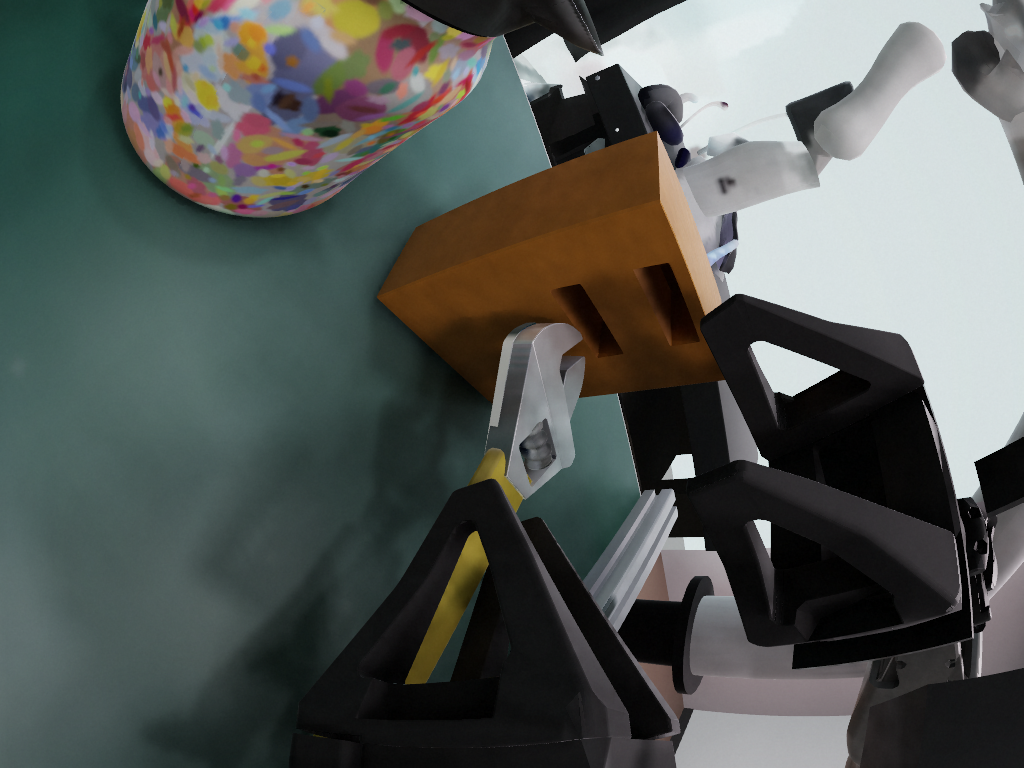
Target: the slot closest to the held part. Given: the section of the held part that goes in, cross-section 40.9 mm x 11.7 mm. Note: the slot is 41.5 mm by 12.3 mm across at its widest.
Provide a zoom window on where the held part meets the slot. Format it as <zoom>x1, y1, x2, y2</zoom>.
<zoom>340, 190, 690, 540</zoom>
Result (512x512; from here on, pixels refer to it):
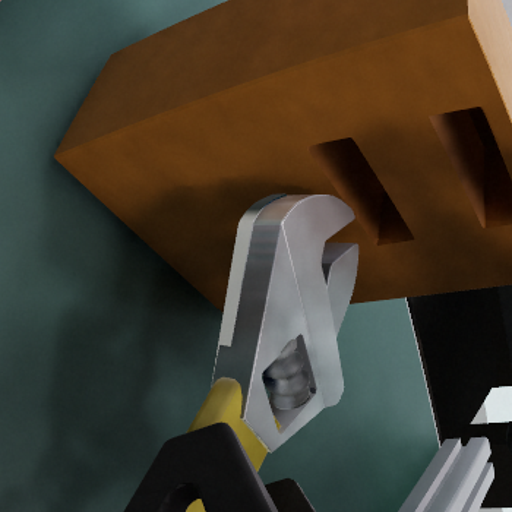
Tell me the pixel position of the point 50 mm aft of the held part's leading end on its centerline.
(252, 363)
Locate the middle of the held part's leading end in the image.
(336, 208)
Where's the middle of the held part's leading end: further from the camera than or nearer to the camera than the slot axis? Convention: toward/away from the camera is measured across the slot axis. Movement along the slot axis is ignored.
further
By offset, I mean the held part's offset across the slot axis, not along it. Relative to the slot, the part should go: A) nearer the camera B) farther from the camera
A
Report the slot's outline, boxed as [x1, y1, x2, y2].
[305, 135, 415, 246]
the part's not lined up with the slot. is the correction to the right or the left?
to the right
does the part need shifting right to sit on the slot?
yes
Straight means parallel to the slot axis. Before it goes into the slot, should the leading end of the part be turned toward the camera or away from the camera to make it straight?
toward
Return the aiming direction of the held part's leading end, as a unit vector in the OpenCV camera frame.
[0.44, -0.74, 0.51]
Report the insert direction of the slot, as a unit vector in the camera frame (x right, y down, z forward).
[0.23, -0.83, 0.50]
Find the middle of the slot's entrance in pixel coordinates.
(364, 196)
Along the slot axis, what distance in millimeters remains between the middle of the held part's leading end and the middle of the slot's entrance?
2.3 mm
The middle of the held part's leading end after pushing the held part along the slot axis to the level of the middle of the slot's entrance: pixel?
(337, 202)
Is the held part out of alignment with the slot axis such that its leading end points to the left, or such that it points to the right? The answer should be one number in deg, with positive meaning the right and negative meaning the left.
13
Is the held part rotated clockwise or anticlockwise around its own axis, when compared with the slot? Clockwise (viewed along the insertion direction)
clockwise
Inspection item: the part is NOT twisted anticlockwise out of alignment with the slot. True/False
True
